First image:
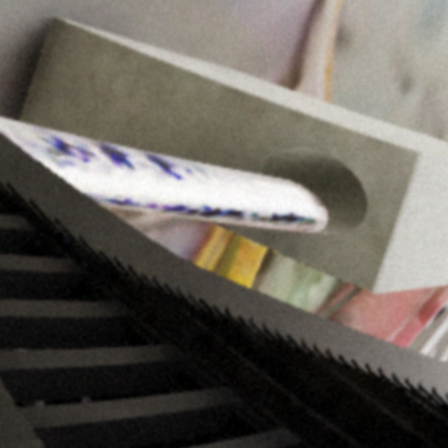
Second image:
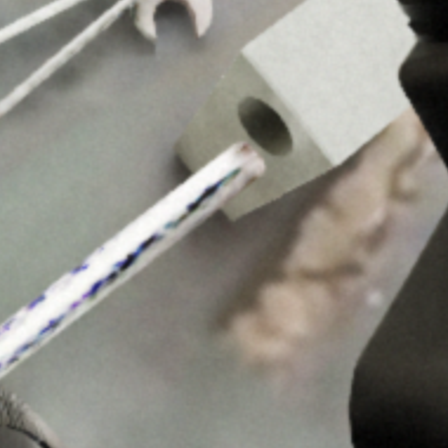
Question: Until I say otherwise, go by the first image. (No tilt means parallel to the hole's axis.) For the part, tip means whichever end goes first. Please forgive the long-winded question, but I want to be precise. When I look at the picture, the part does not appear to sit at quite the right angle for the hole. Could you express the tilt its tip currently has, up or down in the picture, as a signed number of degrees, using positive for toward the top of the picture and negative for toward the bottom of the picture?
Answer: -2.5°
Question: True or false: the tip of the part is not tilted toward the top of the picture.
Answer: True
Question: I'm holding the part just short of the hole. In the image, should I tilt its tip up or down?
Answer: Up
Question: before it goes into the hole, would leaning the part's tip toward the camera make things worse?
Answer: yes
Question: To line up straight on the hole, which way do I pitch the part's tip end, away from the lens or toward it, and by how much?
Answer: Away from the lens, 5.4°
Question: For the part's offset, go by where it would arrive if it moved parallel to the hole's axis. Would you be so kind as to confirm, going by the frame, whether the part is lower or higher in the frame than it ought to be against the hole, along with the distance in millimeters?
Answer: Lower, 2 mm
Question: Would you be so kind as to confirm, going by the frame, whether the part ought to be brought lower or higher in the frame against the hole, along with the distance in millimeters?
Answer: Higher, 2 mm
